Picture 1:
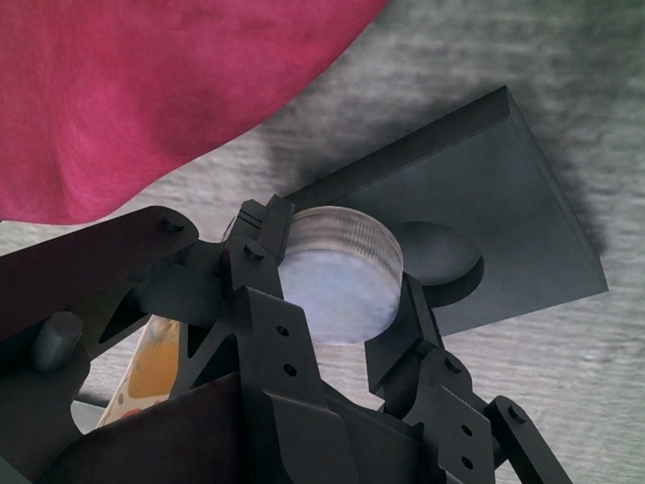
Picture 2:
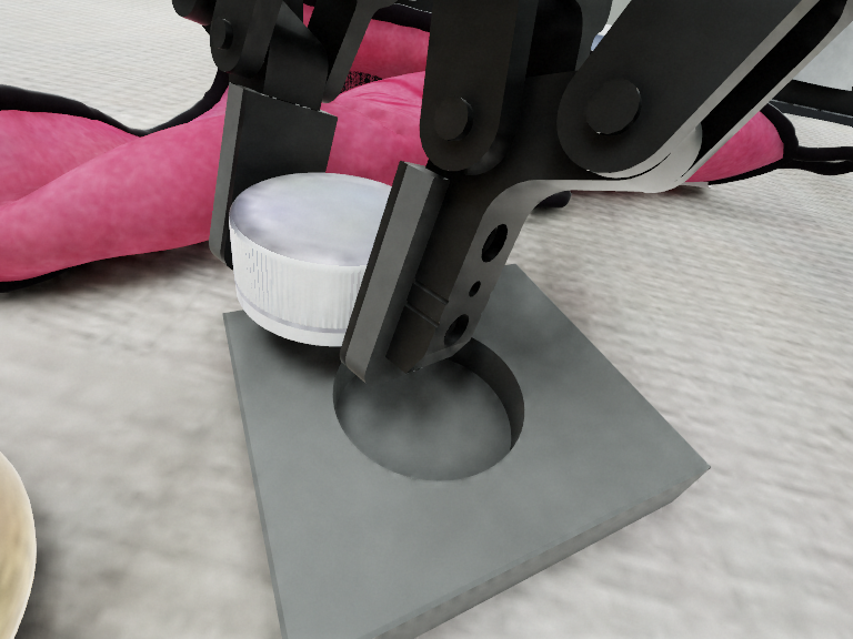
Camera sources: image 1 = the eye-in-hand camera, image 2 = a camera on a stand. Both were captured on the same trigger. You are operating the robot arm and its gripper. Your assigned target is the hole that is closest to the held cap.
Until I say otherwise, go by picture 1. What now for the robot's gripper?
Swing the held cap's back end 3° farther from the camera, pivoting on its leading end. Shift the held cap 26.2 mm right and 11.7 mm farther from the camera. Then push it straight in.
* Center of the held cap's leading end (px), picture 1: (336, 258)
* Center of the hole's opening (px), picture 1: (419, 268)
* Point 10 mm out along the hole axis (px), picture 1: (418, 291)
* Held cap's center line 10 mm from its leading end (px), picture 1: (331, 282)
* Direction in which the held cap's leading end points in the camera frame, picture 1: [0.15, -0.64, 0.75]
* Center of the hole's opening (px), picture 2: (430, 390)
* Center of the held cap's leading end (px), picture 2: (335, 285)
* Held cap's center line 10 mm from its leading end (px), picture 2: (336, 245)
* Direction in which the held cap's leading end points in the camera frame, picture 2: [-0.16, 0.77, 0.62]
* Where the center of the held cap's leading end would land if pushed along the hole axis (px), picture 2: (335, 324)
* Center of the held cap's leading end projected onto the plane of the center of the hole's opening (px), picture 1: (342, 232)
